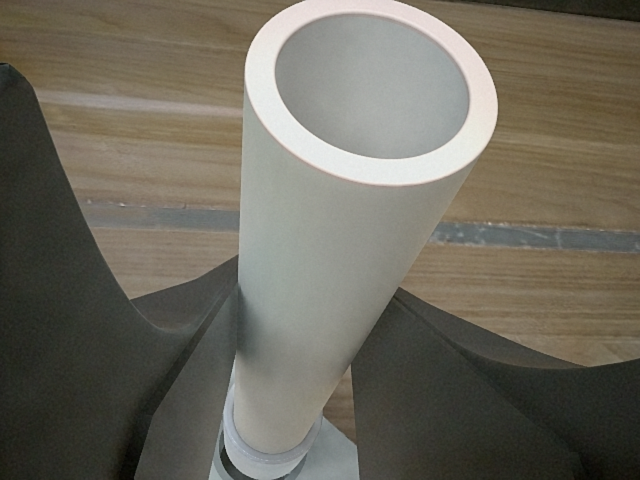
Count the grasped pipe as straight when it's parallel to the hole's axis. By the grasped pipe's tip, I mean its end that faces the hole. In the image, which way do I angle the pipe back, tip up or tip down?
Tip down

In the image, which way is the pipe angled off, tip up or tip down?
Tip up

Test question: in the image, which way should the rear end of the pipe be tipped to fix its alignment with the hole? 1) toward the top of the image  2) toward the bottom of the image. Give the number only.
1

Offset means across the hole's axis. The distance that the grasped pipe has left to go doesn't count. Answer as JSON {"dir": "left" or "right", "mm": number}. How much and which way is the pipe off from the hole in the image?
{"dir": "right", "mm": 1.4}

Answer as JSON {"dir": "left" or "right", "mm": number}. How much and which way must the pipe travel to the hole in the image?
{"dir": "left", "mm": 1.4}

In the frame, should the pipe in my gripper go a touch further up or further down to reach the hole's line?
up

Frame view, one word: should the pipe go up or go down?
up

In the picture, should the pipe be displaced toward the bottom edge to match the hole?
No
